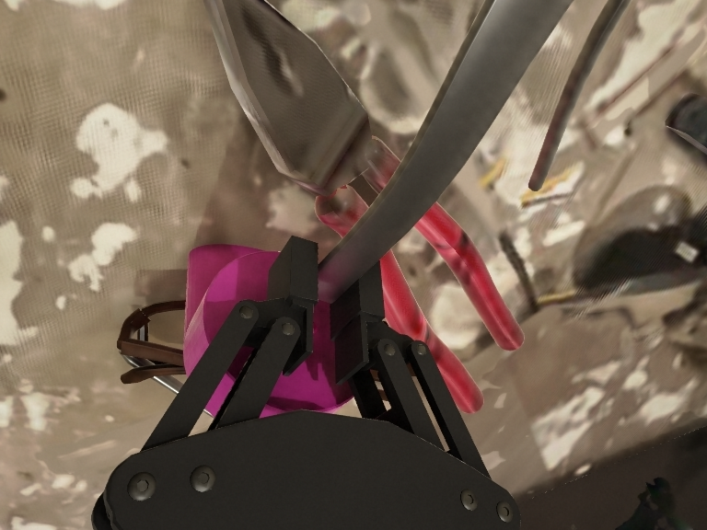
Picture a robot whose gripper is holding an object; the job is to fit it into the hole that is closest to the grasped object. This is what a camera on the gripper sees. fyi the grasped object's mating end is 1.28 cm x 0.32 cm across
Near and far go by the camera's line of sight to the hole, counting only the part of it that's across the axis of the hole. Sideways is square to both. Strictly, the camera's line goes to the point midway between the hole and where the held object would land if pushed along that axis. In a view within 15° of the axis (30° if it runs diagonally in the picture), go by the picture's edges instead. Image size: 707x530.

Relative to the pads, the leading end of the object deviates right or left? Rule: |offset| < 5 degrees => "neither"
neither

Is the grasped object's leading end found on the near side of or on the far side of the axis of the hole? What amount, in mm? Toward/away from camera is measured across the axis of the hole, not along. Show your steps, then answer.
Leading end at (316, 295), hole at (295, 323)
Gap along the axis ≈ 12.4 mm
Pushed straight in, it lands at (299, 316)
Its miss has a component of 7.9 px to the far side
Scale that way ≈ 2.52 px/mm
Offset = 7.9 / 2.52 = 3.1 mm
Final answer: far side, 3.1 mm

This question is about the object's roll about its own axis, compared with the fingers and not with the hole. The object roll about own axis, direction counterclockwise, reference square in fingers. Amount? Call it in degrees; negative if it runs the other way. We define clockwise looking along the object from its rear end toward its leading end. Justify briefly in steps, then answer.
Across its leading end, its midline runs from (297, 289) to (335, 300)
Square in the fingers, that would run from (296, 291) to (335, 299)
So it's rolled about 4° clockwise
Final answer: -4

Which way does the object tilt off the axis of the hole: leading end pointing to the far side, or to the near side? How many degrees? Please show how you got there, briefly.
If it were straight, the object would be seen about 43° from end-on
It's seen about 35° from end-on
Its rear end leans 43 - 35 = 8° to the near side, so its leading end points to the far side
Final answer: far side, 8 degrees
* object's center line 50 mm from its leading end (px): (397, 191)
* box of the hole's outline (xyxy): [273, 313, 317, 334]
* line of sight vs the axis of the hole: 39 degrees
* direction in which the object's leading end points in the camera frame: [-0.42, 0.50, 0.76]
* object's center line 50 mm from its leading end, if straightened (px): (408, 179)
